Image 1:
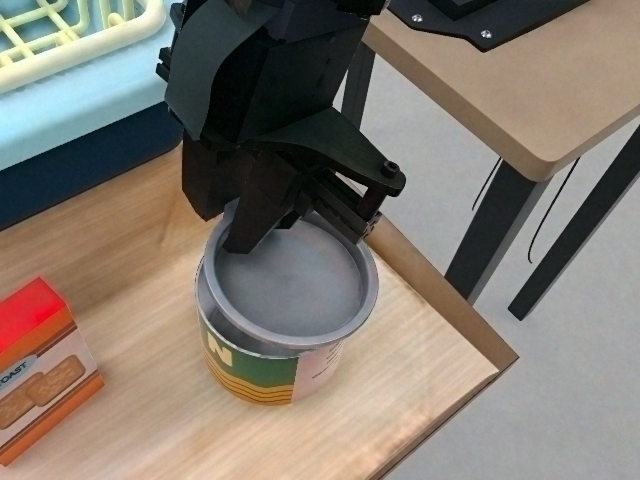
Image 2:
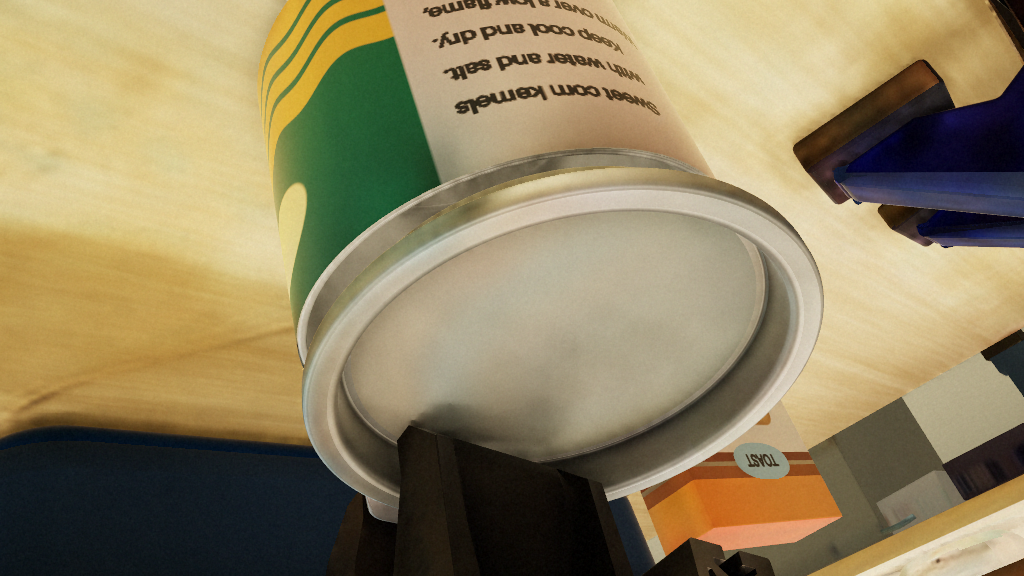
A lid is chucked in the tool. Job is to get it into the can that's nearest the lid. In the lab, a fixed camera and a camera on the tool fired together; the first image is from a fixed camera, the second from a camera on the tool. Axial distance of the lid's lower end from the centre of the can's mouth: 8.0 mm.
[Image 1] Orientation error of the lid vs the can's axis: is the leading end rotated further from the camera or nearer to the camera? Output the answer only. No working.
nearer
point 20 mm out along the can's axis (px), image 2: [568, 434]
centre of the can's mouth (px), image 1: [277, 283]
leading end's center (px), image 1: [289, 278]
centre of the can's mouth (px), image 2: [524, 311]
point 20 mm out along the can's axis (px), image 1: [279, 255]
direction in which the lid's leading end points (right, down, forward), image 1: [-0.26, 0.60, 0.76]
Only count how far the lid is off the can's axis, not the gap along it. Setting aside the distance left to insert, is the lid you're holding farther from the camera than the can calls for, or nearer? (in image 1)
Nearer
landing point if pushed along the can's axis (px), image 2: [538, 290]
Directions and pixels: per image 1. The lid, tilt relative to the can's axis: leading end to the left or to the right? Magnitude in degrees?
left, 9 deg
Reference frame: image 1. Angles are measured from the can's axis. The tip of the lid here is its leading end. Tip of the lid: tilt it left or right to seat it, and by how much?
Right by 9°
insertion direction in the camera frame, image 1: [-0.10, 0.57, 0.82]
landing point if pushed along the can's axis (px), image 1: [287, 289]
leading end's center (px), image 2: [555, 337]
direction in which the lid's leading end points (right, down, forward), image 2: [-0.20, -0.72, 0.67]
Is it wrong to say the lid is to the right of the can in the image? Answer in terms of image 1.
No
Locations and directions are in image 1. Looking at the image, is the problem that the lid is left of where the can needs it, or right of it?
It's right of it.
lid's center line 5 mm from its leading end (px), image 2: [564, 367]
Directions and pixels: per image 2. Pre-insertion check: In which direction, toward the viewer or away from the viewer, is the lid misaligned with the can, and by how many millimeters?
Toward the viewer, 4.1 mm
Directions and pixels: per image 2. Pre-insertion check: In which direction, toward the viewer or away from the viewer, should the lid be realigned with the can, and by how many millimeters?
Away from the viewer, 4.1 mm
